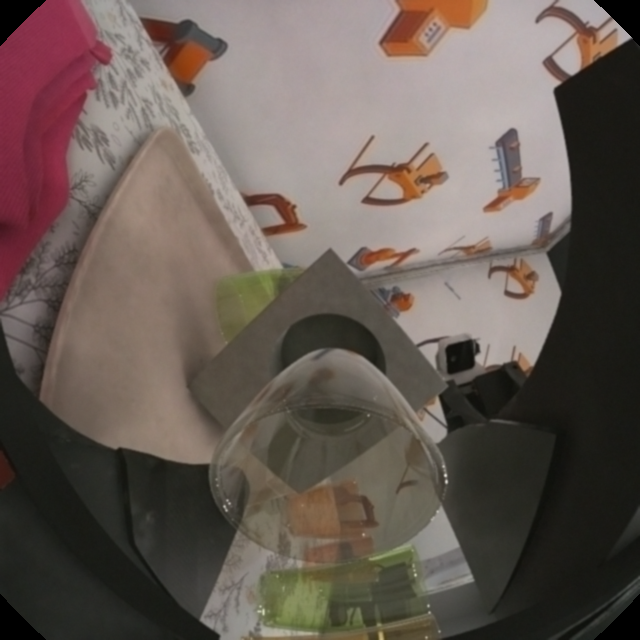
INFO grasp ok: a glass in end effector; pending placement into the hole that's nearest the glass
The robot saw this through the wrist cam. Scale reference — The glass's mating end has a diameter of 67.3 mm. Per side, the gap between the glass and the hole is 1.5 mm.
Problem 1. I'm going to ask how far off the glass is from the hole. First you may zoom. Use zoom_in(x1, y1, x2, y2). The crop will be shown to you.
zoom_in(150, 230, 440, 520)
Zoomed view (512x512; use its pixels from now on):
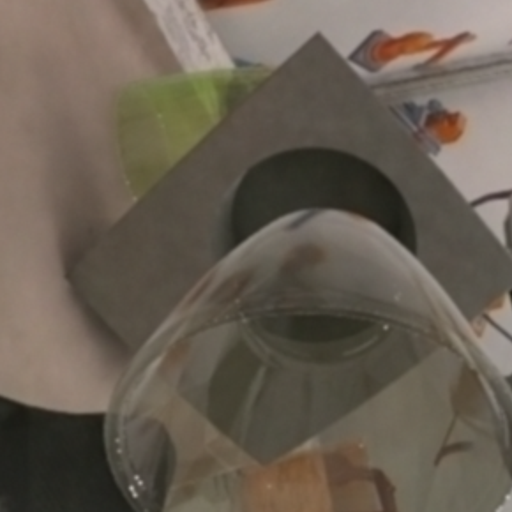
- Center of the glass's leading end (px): (322, 292)
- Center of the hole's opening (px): (313, 251)
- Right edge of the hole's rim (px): (416, 255)
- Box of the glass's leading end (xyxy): [234, 207, 410, 364]
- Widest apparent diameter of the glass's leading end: 176 px
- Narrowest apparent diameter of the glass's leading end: 157 px
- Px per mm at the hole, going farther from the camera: 2.8
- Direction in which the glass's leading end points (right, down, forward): [0.06, -0.20, 0.98]
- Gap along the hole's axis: 19.2 mm
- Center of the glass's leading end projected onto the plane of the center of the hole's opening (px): (323, 270)

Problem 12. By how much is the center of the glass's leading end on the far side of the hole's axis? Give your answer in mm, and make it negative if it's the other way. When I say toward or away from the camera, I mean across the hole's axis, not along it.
6.8

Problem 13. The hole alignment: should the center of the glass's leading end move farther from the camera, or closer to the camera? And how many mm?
Closer, 6.8 mm

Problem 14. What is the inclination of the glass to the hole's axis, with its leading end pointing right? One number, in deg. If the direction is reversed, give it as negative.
0

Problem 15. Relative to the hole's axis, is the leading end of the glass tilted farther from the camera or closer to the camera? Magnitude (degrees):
Closer, 3°

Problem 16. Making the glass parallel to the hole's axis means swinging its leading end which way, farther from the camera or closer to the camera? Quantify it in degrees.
Farther, 3°
